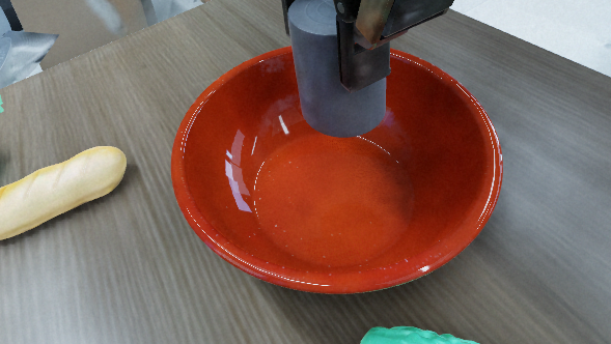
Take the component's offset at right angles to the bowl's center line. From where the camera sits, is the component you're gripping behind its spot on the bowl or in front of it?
Behind

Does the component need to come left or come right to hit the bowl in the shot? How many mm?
Left, 11.6 mm

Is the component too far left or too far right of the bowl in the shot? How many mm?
Right, 11.6 mm
